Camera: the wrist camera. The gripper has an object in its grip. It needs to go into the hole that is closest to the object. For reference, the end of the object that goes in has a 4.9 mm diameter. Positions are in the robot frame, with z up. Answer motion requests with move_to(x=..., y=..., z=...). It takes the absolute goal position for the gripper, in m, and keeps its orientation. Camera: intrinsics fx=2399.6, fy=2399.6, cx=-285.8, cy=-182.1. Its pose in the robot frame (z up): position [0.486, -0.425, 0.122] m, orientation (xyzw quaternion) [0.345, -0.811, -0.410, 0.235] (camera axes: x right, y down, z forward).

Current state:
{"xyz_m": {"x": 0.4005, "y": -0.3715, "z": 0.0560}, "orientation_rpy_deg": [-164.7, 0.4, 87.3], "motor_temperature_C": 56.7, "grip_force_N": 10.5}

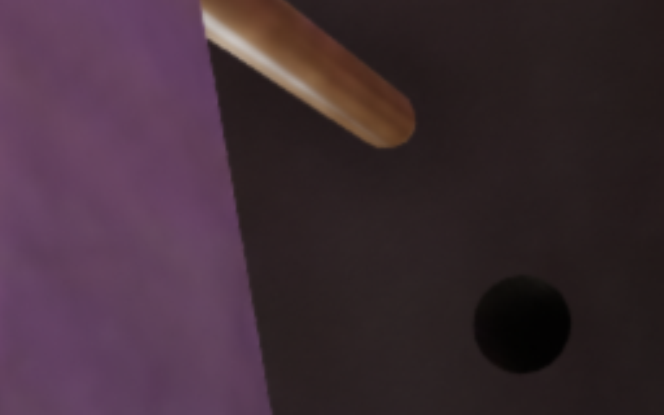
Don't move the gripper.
move_to(x=0.4005, y=-0.3715, z=0.0560)
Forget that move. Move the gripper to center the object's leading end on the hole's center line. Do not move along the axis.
move_to(x=0.4006, y=-0.3695, z=0.0643)
